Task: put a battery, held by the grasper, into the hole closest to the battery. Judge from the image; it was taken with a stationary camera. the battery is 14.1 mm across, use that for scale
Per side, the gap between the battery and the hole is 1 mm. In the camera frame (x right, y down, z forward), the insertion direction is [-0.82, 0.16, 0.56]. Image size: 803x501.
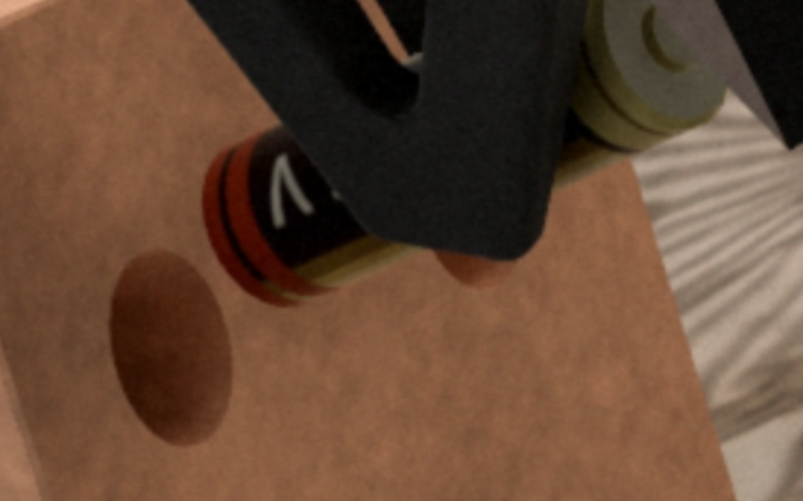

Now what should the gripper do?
Tilt the battery's tail end 8.1 degrees down in the image and 11.7 degrees farther from the camera, pivoting on its leading end. Move the battery 7.9 mm down in the image. Then guide it straight in.
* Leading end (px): (264, 225)
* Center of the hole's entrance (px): (171, 347)
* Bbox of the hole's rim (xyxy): [109, 249, 232, 446]
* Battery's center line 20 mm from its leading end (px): (425, 151)
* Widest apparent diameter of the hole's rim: 201 px
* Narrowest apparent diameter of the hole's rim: 118 px
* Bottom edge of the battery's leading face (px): (293, 310)
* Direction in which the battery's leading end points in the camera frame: [-0.65, 0.26, 0.71]
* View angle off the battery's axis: 43.6 degrees
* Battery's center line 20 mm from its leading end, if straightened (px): (468, 178)
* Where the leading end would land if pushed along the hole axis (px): (151, 251)
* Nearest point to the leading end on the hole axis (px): (285, 322)
